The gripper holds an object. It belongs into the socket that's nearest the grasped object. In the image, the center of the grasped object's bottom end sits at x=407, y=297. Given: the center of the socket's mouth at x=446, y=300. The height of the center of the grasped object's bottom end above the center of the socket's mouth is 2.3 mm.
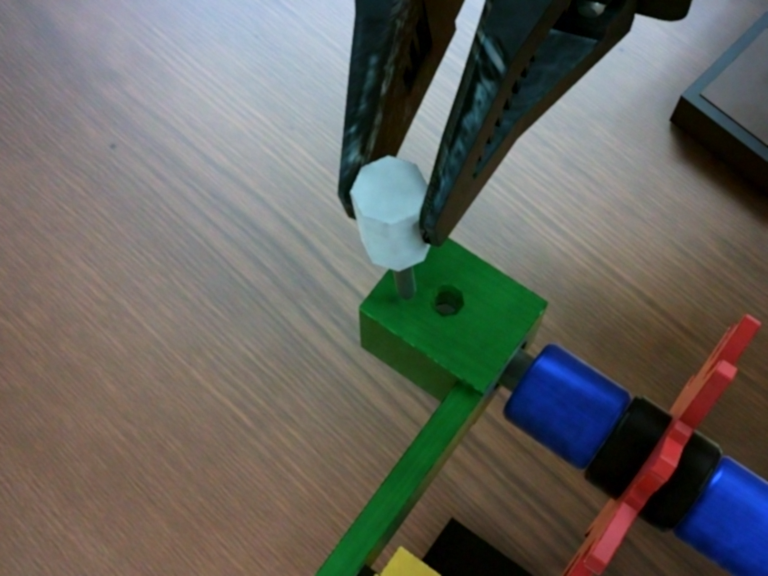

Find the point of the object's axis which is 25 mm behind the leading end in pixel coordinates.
x=400, y=252

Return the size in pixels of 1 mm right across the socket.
4.2

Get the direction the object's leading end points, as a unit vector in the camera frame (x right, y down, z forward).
[0.08, 0.39, 0.92]

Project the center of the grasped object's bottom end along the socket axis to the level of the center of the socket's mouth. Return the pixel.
x=407, y=300

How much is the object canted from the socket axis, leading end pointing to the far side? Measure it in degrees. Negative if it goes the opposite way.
0

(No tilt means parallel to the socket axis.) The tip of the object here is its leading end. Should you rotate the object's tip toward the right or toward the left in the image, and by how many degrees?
Toward the left, 5°

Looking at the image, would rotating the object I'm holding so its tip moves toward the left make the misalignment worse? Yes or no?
No

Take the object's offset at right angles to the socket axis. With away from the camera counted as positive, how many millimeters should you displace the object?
1.1 mm

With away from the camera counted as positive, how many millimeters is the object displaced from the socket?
-1.1 mm

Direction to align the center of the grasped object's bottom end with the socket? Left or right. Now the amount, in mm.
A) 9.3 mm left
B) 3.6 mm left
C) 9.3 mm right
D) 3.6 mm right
C

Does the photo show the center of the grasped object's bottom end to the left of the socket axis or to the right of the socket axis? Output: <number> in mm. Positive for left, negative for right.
9.3
